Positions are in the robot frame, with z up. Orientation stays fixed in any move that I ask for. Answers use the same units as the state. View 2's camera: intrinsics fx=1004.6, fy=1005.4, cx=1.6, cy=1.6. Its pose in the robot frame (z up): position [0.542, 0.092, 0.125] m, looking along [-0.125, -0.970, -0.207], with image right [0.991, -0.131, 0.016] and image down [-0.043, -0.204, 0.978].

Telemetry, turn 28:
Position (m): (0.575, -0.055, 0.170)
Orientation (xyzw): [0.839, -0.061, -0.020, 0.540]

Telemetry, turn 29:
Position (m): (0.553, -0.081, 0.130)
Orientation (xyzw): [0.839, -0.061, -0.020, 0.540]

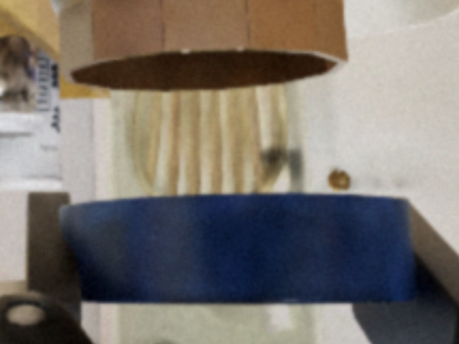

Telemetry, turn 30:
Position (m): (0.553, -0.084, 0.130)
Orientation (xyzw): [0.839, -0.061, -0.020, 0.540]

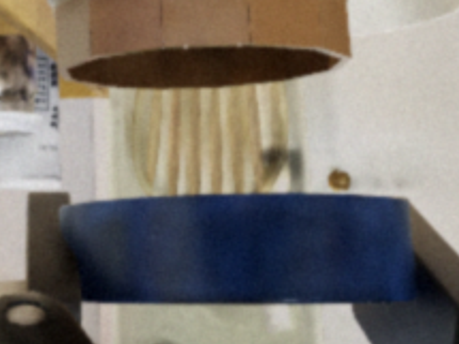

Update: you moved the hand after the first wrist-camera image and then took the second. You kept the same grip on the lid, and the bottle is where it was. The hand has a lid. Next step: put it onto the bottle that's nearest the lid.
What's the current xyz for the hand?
(0.553, -0.084, 0.130)
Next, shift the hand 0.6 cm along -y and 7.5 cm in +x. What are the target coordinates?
(0.628, -0.090, 0.130)
